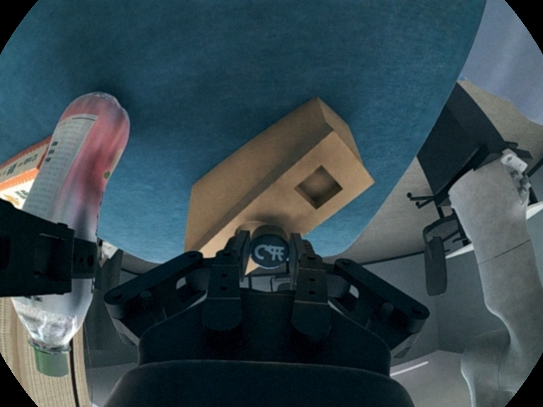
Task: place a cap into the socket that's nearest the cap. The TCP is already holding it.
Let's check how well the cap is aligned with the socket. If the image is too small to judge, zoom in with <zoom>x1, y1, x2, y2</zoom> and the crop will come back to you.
<zoom>200, 170, 320, 290</zoom>
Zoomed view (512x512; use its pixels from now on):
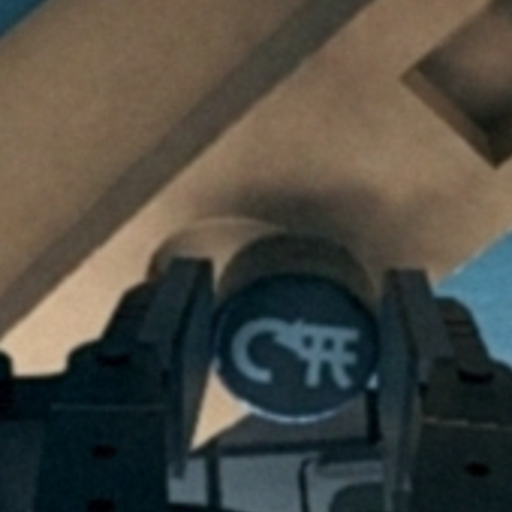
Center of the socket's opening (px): (238, 291)
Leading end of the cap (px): (296, 303)
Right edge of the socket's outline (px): (331, 298)
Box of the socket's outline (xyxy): [145, 217, 332, 356]
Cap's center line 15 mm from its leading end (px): (294, 342)
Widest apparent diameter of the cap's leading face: 163 px
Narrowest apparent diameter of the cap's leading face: 145 px
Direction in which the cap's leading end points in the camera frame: [0.01, -0.28, 0.96]
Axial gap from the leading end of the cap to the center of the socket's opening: 5.1 mm
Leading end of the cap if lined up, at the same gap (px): (236, 309)
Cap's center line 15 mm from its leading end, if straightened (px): (294, 362)
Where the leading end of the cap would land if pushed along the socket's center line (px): (297, 285)
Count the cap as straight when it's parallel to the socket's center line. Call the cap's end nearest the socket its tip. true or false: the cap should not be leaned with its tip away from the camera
true
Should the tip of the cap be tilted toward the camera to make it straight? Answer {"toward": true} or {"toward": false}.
{"toward": true}
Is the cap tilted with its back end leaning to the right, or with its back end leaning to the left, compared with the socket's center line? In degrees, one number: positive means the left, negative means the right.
1
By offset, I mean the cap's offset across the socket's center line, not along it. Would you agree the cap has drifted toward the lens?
Yes
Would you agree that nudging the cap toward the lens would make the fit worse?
Yes
